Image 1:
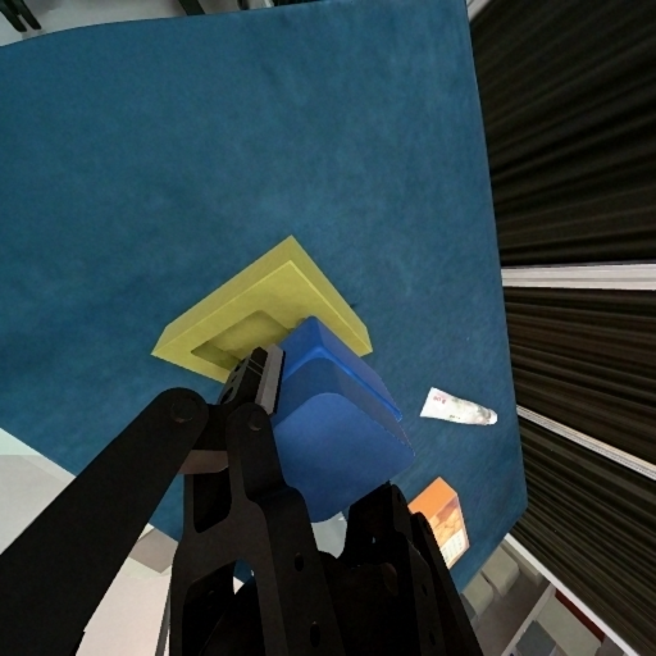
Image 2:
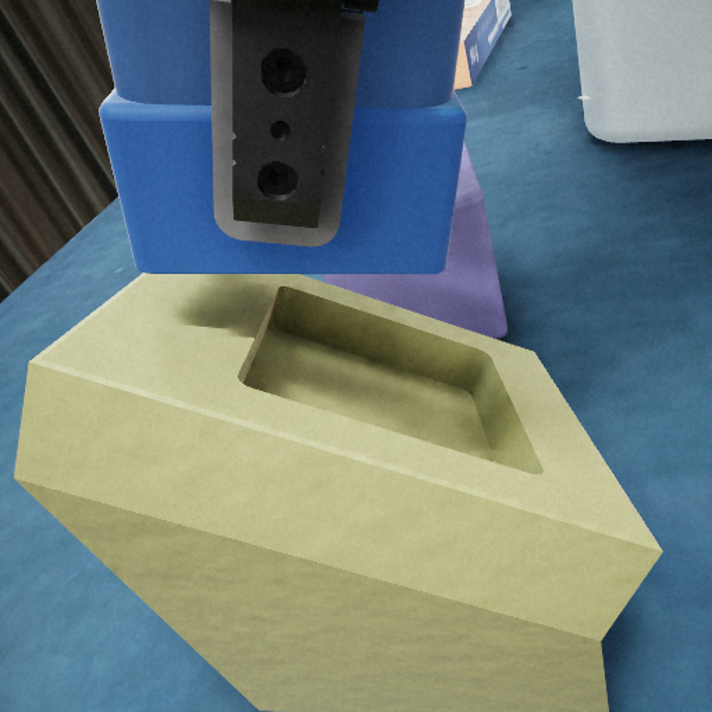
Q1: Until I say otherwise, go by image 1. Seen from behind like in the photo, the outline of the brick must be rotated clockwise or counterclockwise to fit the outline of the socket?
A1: clockwise

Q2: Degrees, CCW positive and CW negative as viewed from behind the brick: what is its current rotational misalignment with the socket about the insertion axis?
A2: 7°

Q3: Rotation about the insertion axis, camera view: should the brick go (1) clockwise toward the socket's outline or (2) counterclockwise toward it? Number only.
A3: 1

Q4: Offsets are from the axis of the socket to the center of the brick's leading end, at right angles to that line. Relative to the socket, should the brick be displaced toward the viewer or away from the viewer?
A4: Away from the viewer

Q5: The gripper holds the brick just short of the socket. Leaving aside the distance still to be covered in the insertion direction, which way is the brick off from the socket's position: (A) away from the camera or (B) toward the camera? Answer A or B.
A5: B

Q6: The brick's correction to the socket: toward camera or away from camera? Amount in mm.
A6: Away from camera, 14.3 mm.

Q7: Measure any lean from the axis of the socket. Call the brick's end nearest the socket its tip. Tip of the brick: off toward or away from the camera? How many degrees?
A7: Away, 23°

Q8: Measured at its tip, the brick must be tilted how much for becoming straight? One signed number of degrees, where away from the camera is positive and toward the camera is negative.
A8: -23°

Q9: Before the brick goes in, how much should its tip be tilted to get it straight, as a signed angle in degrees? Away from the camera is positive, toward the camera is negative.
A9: -23°

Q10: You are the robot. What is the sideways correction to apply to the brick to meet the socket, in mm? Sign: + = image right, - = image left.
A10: -32.5 mm

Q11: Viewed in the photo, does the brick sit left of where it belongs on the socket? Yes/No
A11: No

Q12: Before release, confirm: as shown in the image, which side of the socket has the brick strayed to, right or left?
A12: Right
